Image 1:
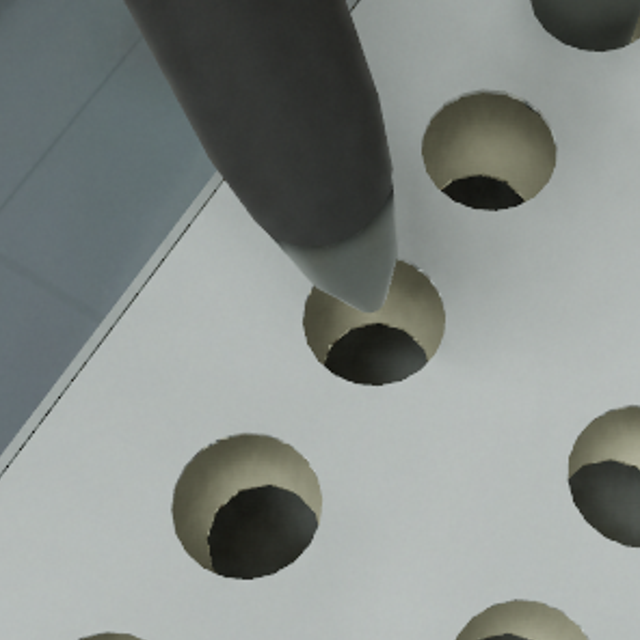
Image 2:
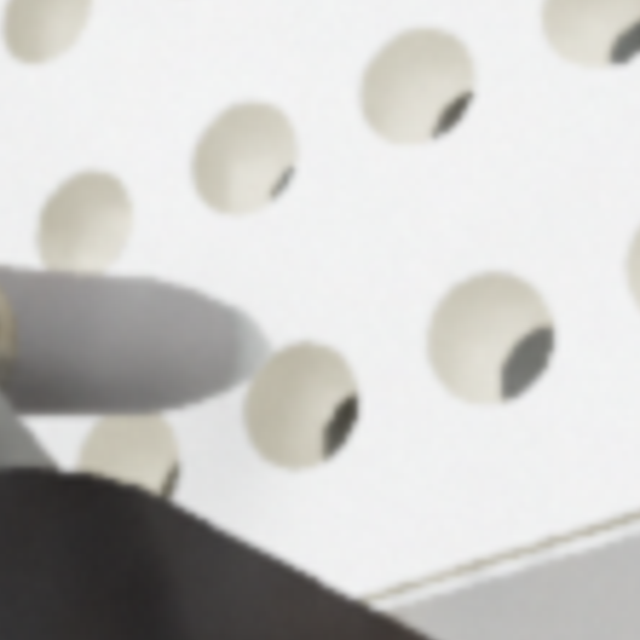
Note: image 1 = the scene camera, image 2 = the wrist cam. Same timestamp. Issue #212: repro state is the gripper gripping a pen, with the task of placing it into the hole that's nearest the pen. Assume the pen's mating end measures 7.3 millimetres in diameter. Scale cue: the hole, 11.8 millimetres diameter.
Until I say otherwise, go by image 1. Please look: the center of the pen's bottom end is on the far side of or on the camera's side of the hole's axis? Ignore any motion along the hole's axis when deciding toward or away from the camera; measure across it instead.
camera's side

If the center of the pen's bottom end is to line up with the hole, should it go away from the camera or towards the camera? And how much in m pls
0.0029 m away

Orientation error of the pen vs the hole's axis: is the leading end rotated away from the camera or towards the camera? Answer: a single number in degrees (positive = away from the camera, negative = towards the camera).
-9

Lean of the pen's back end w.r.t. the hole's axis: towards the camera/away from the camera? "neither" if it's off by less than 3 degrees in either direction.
away
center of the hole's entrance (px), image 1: (374, 318)
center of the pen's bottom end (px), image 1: (370, 299)
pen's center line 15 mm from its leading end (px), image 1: (319, 183)
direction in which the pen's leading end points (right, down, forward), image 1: [0.17, 0.44, 0.88]
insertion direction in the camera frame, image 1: [-0.03, 0.31, 0.95]
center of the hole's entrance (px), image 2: (300, 405)
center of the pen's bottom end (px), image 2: (260, 348)
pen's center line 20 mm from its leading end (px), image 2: (153, 345)
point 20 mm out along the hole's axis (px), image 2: (190, 348)
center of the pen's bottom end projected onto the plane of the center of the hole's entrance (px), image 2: (321, 381)
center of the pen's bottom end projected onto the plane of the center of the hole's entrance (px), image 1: (372, 351)
